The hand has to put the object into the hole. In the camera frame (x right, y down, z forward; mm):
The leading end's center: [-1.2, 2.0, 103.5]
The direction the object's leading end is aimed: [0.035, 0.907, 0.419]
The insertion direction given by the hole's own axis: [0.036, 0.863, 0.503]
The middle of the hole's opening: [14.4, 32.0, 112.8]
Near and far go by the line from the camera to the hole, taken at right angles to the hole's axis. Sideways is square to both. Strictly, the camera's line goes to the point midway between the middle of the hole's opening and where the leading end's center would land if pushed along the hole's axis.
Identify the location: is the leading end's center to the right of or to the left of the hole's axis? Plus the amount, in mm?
14.8 mm left
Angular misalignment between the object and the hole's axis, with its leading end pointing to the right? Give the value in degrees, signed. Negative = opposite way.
0
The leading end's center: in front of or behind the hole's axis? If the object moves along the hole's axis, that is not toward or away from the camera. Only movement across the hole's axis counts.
Behind
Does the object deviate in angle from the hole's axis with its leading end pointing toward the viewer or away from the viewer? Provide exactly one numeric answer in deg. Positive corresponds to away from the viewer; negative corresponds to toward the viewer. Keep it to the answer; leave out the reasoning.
-5
